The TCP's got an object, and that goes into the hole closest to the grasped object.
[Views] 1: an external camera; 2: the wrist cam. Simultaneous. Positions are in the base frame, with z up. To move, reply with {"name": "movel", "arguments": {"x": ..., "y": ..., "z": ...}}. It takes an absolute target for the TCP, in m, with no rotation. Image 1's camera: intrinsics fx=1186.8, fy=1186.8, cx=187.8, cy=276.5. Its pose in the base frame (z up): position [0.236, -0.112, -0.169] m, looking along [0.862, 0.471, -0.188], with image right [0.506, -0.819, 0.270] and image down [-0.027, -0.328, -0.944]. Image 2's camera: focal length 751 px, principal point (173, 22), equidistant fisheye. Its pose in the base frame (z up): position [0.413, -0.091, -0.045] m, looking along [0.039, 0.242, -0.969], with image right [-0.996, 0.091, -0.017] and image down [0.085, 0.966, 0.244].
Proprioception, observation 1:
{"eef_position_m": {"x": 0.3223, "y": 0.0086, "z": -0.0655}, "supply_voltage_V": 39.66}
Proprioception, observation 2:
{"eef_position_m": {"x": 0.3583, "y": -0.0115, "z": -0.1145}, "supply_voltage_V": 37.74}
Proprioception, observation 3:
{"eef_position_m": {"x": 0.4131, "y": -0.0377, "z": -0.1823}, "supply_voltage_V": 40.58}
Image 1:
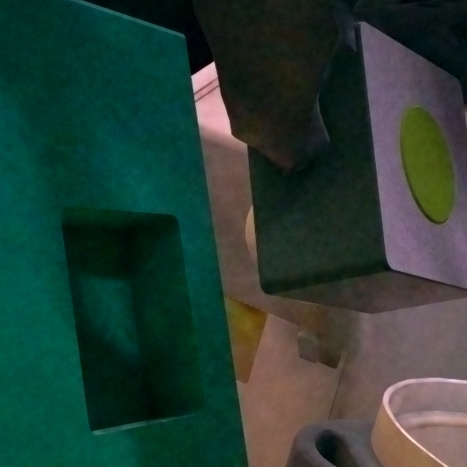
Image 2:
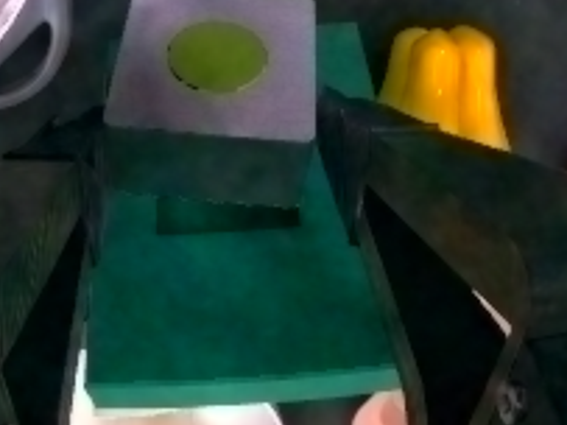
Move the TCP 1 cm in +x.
{"name": "movel", "arguments": {"x": 0.4231, "y": -0.0377, "z": -0.1823}}
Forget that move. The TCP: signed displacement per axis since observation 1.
{"x": 0.0908, "y": -0.0463, "z": -0.1168}
